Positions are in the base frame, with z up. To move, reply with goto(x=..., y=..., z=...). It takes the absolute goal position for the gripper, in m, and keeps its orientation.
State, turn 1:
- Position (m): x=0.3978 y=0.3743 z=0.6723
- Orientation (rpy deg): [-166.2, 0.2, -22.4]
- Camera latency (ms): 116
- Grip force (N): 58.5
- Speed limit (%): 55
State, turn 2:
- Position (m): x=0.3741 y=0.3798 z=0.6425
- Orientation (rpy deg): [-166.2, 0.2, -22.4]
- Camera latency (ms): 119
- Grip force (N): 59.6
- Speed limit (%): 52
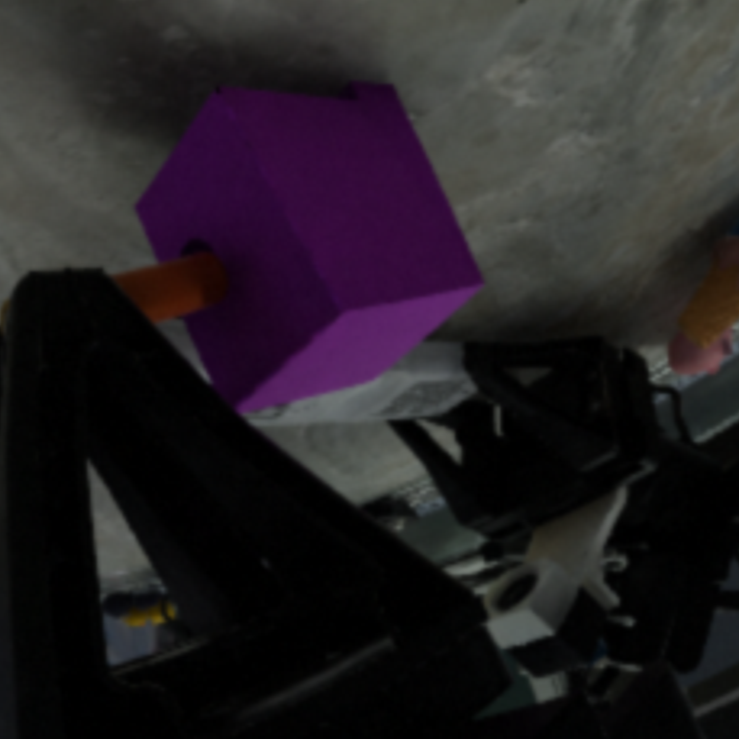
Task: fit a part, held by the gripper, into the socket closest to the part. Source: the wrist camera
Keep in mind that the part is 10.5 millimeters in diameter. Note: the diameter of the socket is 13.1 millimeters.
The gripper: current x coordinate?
0.3741

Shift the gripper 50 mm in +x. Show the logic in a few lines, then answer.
Now at x=0.3741 y=0.3798 z=0.6425
Move by x=0.0500 y=0.0000 z=0.0000
x: 0.3741 + 0.0500 = 0.4241
y: 0.3798 + 0.0000 = 0.3798
z: 0.6425 + 0.0000 = 0.6425
Answer: goto(x=0.4241, y=0.3798, z=0.6425)

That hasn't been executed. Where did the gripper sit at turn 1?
x=0.3978 y=0.3743 z=0.6723
